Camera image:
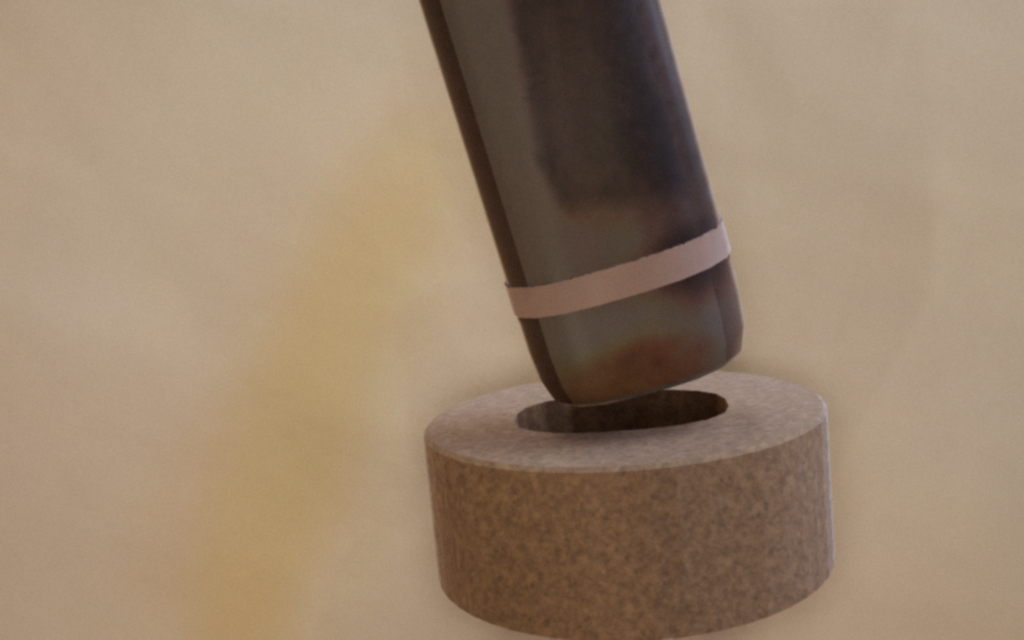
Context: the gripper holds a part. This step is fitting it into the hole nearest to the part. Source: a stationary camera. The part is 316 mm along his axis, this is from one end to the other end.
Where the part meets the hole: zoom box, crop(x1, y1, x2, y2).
crop(270, 0, 890, 620)
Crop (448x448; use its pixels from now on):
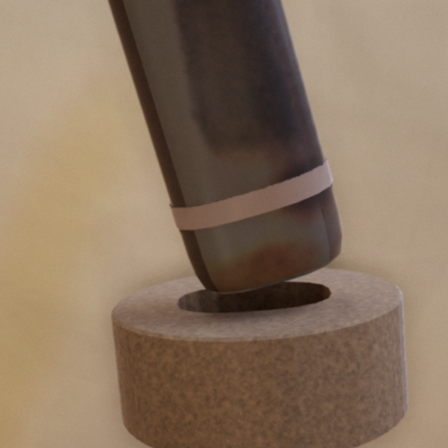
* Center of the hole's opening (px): [253, 296]
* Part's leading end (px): [273, 269]
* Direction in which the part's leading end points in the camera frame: [0.30, 0.93, 0.23]
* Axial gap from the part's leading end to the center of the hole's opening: 7.2 mm
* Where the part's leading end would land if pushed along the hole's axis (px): [275, 303]
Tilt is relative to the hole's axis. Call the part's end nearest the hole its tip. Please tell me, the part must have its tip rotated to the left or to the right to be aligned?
To the left.
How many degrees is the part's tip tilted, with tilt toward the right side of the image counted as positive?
12°
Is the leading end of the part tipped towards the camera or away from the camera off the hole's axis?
Away
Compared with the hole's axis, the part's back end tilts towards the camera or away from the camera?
Towards
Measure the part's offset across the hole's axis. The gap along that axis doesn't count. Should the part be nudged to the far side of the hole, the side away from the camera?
Yes
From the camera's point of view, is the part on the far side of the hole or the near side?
The near side
